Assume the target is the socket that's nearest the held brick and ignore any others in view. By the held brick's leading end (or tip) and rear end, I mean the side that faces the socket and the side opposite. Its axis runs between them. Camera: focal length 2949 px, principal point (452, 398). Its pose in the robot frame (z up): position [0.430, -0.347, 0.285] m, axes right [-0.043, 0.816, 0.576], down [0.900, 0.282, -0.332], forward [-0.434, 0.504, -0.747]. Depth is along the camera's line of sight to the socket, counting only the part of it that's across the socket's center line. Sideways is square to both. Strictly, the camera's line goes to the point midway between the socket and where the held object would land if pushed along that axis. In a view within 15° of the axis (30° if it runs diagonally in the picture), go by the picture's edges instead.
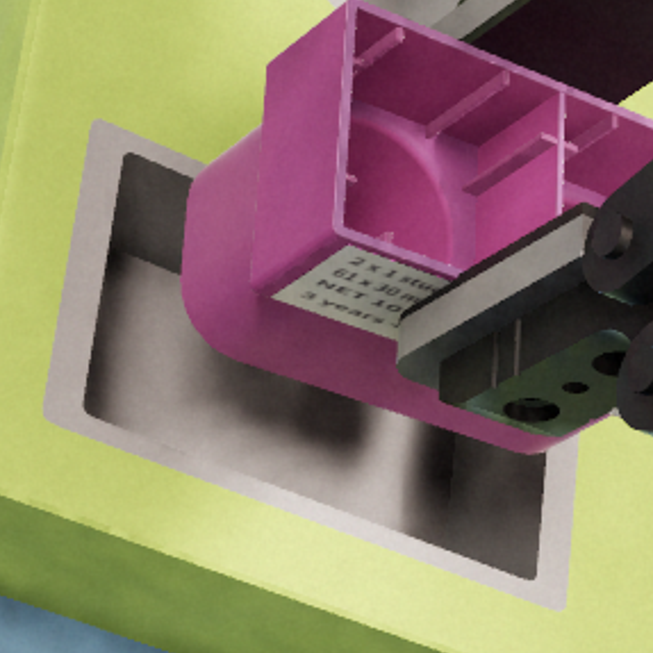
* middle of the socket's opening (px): (334, 371)
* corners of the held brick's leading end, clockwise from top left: (191, 141), (570, 281), (566, 470), (173, 341)
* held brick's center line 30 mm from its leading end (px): (521, 221)
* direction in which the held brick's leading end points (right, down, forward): [-0.57, 0.33, 0.75]
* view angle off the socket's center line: 40°
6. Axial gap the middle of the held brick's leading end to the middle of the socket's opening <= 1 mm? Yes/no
no
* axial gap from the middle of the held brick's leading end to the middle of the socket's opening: 7 mm
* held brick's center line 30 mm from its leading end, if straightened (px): (522, 221)
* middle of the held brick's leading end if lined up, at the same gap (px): (364, 352)
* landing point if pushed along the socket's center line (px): (353, 329)
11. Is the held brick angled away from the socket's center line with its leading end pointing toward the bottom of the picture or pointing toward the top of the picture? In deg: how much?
0°
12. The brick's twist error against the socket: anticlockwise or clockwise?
The twist error is anticlockwise.
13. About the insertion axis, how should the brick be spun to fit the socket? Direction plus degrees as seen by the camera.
CW 4°
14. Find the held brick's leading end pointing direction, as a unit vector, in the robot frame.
[0.00, 0.00, -1.00]
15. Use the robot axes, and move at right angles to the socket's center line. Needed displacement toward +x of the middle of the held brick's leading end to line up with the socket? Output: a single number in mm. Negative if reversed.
7
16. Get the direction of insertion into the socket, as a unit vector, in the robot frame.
[0.00, 0.00, -1.00]
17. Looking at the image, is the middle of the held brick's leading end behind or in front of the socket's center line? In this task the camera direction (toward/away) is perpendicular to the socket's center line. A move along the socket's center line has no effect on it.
behind
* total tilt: 0°
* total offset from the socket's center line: 7 mm
